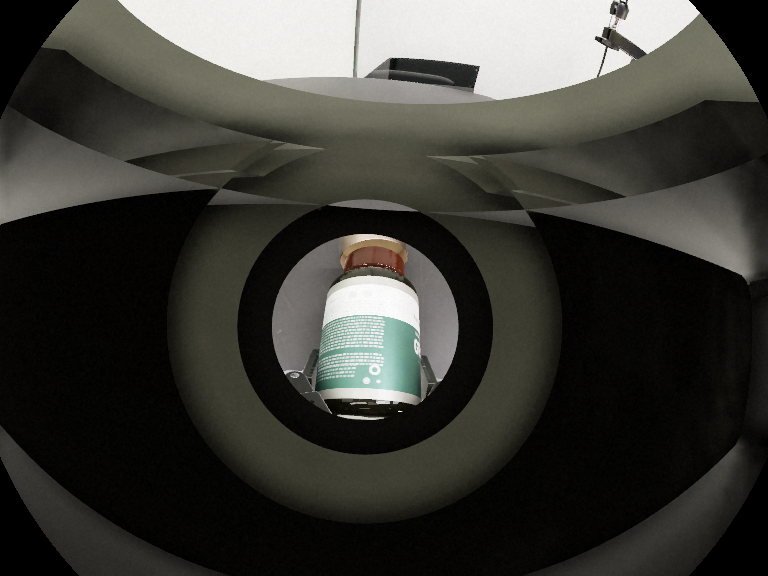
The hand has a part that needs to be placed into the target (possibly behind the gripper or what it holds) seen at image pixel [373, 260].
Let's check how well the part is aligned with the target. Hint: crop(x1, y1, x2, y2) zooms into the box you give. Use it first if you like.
crop(250, 180, 510, 440)
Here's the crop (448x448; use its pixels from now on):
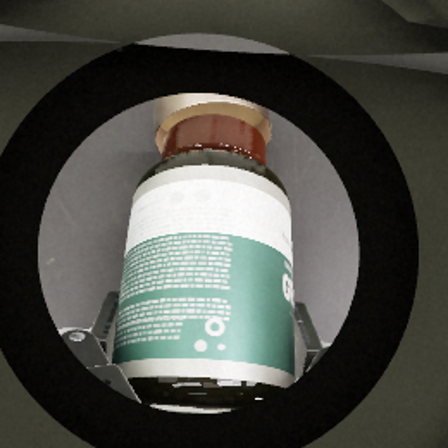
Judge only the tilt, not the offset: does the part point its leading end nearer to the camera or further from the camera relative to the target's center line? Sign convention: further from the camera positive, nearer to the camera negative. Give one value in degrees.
5
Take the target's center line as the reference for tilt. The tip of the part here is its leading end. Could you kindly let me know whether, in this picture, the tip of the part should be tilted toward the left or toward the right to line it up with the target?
The tip should be tilted toward the left.
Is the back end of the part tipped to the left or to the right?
left
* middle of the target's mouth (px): x=213, y=138
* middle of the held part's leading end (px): x=214, y=148
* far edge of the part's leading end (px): x=216, y=178
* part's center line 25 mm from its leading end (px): x=211, y=196
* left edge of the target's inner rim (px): x=155, y=143
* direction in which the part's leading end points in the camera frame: [0.03, -0.83, 0.56]
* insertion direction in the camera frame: [-0.09, -0.87, 0.49]
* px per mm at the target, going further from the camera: 1.3
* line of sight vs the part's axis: 52 degrees
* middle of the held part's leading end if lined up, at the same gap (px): x=214, y=149
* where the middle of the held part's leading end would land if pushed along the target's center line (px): x=213, y=138
